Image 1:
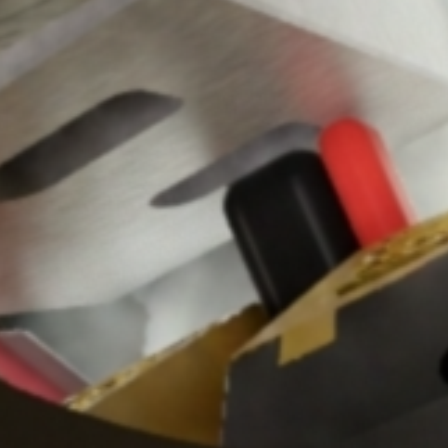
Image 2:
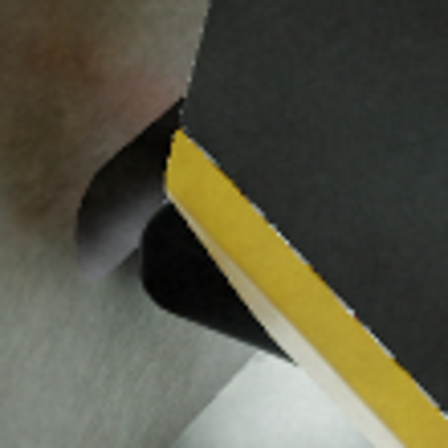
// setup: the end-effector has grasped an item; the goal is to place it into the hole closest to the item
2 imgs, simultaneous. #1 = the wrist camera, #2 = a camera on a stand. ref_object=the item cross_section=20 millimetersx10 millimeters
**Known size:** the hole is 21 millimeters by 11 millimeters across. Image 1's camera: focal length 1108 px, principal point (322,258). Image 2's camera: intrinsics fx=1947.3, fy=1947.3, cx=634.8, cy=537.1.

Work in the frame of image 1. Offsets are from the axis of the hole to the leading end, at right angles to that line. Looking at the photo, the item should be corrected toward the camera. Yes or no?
Yes

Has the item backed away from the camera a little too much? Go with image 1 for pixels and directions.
Yes

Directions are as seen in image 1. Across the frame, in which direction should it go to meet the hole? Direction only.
left

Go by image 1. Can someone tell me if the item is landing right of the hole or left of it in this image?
It's landing right of it.
